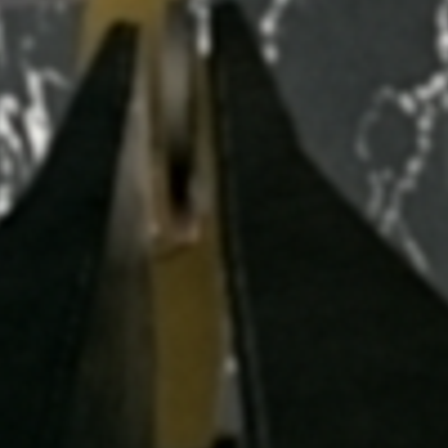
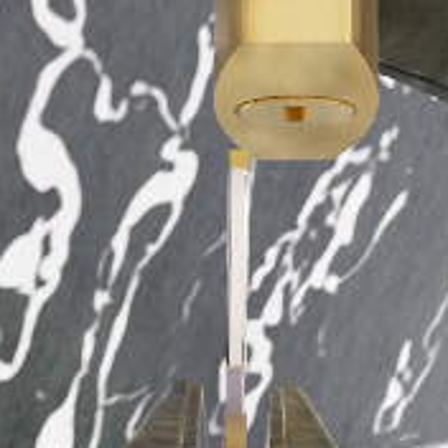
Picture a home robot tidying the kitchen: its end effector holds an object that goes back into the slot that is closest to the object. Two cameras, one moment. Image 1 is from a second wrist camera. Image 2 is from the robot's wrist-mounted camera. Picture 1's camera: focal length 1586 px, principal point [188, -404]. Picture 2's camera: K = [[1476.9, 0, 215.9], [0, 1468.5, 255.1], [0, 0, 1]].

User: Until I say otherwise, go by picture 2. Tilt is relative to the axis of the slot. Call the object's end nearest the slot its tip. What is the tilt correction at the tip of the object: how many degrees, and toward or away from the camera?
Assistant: 9.3° away from the camera
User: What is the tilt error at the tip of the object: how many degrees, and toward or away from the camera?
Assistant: 9.3° toward the camera
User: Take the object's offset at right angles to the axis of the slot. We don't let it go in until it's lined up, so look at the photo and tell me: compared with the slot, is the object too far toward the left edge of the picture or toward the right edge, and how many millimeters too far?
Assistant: Toward the left edge, 5.4 mm
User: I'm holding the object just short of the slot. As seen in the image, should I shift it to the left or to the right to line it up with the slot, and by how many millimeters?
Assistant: To the right, 5.4 mm
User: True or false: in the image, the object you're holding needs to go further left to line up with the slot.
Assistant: False
